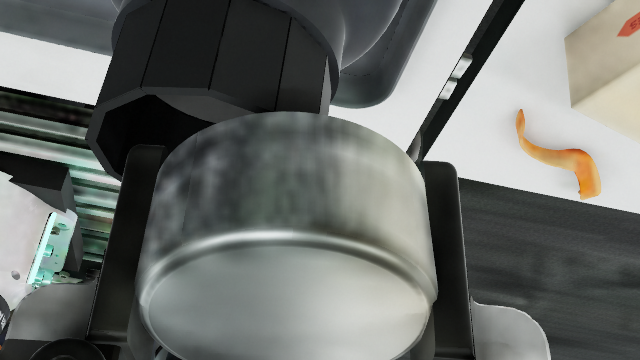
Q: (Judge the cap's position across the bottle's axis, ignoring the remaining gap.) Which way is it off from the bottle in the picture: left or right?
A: Right
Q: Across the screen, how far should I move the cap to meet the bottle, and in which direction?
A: 17.5 mm to the left
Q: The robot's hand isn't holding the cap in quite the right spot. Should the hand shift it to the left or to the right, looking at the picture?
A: It should shift it to the left.
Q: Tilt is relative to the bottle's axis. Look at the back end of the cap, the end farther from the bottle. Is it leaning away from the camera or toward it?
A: Toward it
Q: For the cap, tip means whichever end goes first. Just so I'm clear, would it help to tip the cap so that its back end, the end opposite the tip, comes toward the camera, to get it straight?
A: No
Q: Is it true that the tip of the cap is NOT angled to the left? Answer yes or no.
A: no
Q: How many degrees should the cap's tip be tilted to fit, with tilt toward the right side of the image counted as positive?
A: 4°
